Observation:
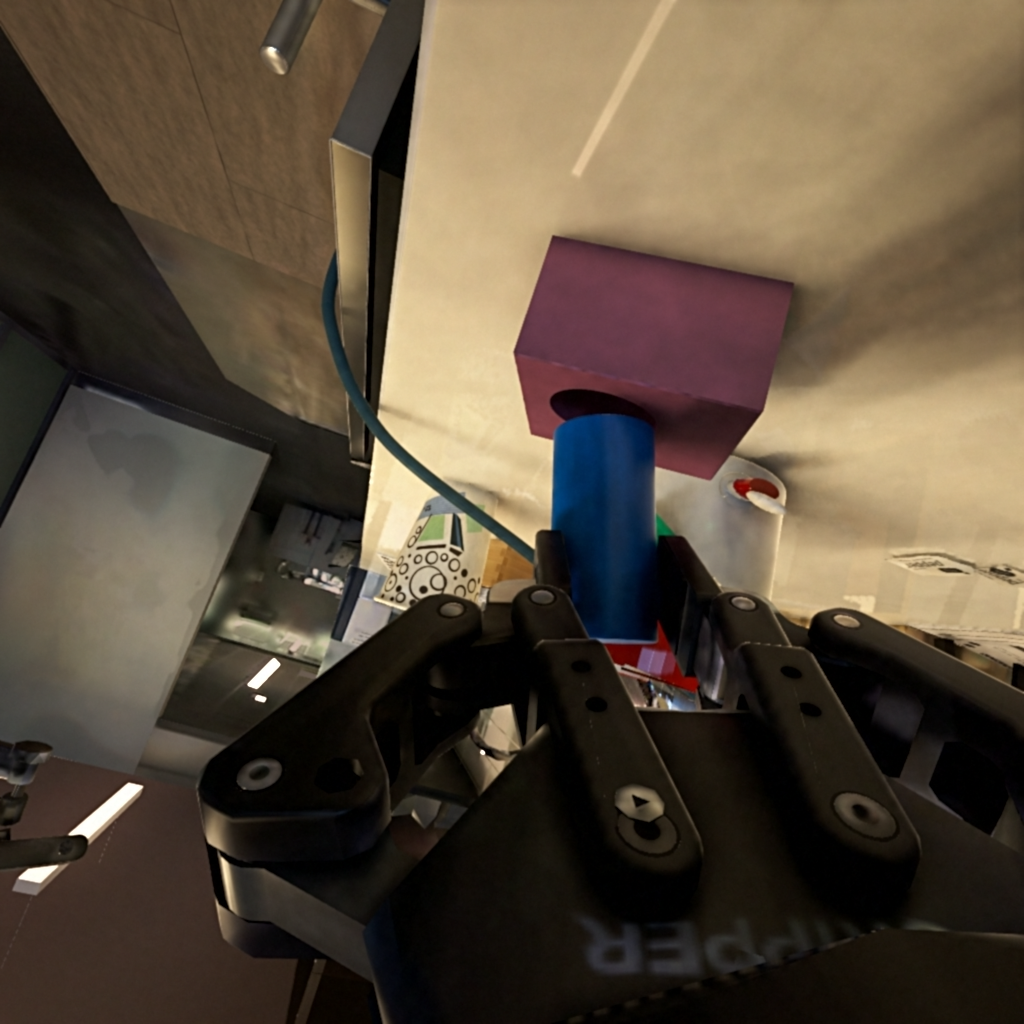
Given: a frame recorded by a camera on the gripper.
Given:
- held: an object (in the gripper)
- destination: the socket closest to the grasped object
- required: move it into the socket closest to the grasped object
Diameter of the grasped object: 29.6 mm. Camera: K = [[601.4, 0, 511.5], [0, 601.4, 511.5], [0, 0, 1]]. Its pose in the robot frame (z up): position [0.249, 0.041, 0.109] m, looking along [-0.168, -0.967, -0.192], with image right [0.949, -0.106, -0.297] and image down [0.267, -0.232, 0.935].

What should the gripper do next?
Swing the object's back end 15° left, pivoting on its leading end. Move the object 1.8 mm left and 2.4 mm away from the camera. Then slide it straight in.
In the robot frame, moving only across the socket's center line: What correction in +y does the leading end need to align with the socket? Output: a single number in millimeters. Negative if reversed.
-2.3
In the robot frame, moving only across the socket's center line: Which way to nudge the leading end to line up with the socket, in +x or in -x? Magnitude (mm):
-x, 2.0 mm
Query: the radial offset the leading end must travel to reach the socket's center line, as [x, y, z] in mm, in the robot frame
[-2.0, -2.3, 0.0]
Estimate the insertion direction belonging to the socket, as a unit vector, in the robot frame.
[0.00, 0.00, -1.00]
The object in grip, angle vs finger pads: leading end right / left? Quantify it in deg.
Right, 1°
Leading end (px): (603, 433)
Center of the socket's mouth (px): (602, 415)
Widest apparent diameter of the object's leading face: 101 px
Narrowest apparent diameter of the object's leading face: 37 px
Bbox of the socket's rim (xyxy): [549, 388, 656, 439]
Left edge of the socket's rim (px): (549, 401)
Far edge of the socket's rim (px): (596, 434)
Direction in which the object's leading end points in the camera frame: [0.04, -0.97, 0.24]
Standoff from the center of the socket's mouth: 6.2 mm
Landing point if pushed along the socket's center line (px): (608, 414)
